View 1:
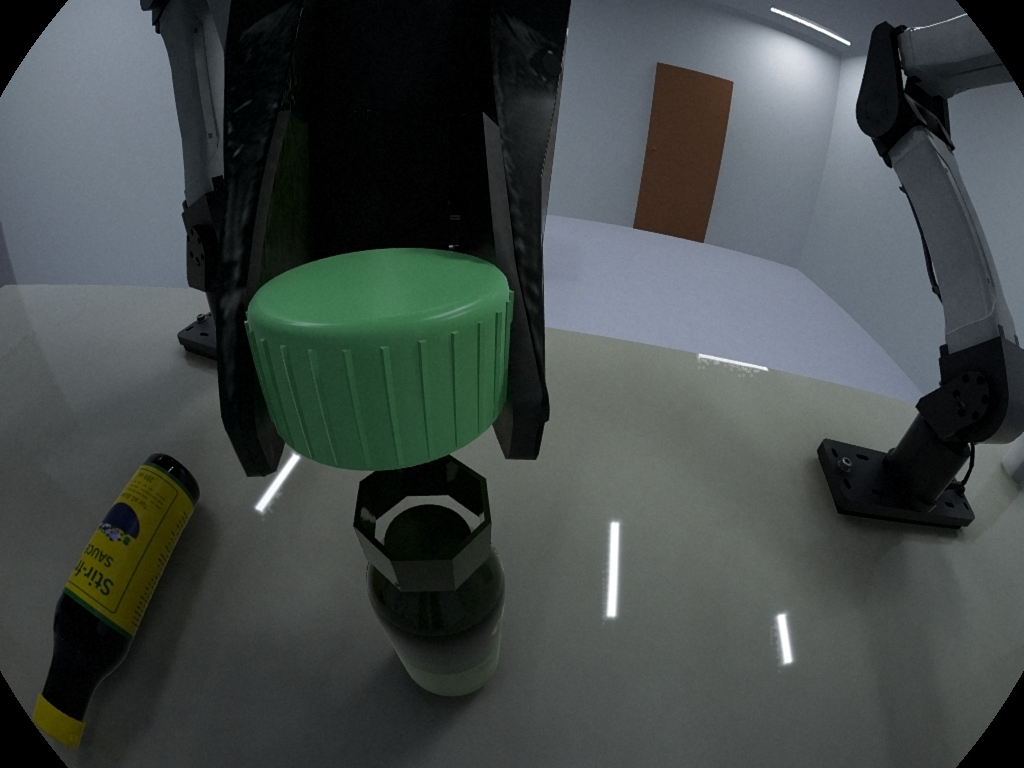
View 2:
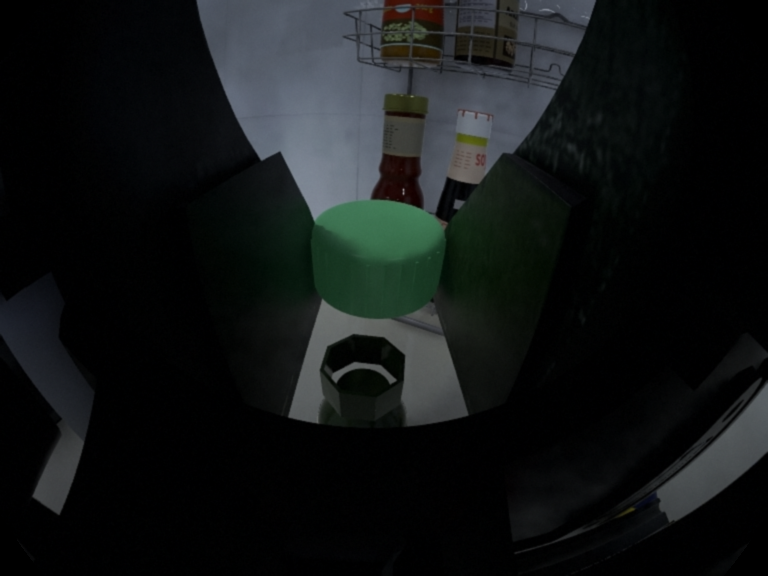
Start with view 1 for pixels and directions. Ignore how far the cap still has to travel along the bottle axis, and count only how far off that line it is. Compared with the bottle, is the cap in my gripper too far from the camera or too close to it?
It's too close to the camera.
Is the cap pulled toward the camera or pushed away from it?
pulled
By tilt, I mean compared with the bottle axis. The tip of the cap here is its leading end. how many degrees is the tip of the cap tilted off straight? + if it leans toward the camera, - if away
+4°
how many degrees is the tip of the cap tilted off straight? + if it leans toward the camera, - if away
+4°
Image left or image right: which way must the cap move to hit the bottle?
Image right
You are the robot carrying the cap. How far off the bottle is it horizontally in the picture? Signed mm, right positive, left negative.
-3.0 mm
